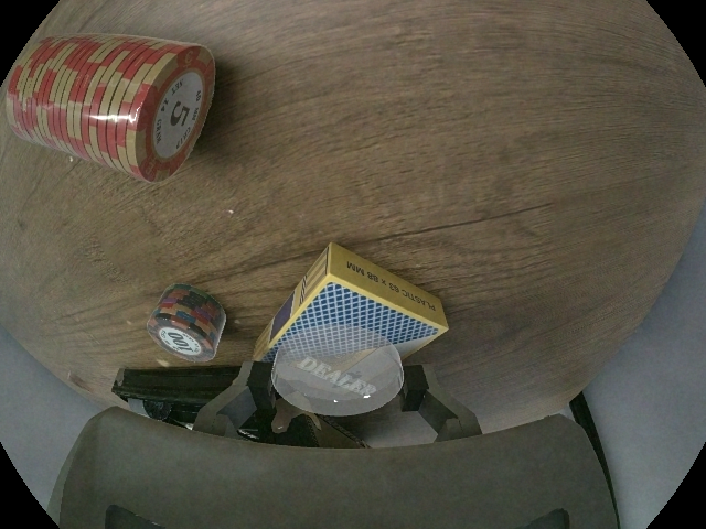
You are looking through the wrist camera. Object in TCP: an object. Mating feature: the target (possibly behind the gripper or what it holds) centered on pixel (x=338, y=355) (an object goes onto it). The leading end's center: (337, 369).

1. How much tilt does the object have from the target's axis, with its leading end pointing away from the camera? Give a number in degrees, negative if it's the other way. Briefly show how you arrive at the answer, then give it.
If it were straight, the object would be seen about 63° from end-on
It's seen about 52° from end-on
Its rear end leans 63 - 52 = 11° closer to the camera, so its leading end points farther from the camera
=> 11
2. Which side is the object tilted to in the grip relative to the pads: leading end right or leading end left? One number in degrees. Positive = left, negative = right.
0
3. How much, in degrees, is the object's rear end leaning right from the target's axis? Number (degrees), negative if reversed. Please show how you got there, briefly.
Leading end at (337, 369)
10 mm back along its center line: (337, 385)
If it were straight, that would be at (337, 387)
The difference has a component of 0.1 px right
At about 2.19 px/mm, that's 0.1 / 2.19 = 0.0 mm
Its rear end leans asin(0.0 / 10) = 0° that way
=> 0
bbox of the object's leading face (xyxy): [275, 323, 400, 400]
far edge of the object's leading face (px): (337, 400)
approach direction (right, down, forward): [-0.02, -0.65, 0.76]
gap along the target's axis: 8.4 mm
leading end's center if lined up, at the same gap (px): (338, 369)
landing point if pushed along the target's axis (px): (337, 354)
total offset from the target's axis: 0.9 mm
